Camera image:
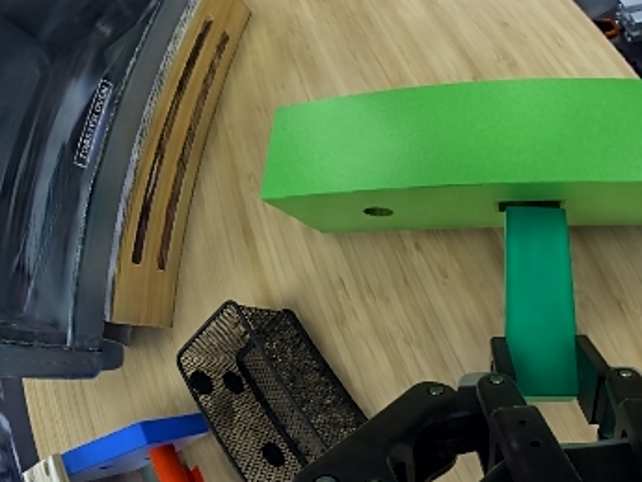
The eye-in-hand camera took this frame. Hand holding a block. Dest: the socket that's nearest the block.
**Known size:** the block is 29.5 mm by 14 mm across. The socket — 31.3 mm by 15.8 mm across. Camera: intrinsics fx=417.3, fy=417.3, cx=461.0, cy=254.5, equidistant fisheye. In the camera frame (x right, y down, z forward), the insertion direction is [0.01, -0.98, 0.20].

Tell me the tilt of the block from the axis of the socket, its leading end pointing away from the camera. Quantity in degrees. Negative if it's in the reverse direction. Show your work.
If it were straight, the block would be seen about 73° from end-on
It's seen about 53° from end-on
Its rear end leans 73 - 53 = 20° closer to the camera, so its leading end points farther from the camera
Final answer: 20
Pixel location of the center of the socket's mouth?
[529, 206]
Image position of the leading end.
[534, 214]
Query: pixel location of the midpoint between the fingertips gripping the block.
[537, 356]
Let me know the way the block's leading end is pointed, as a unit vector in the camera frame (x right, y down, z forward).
[0.05, -0.85, 0.52]
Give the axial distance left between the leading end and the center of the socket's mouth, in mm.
4.4 mm
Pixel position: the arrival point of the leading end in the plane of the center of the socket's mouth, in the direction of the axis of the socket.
[534, 206]
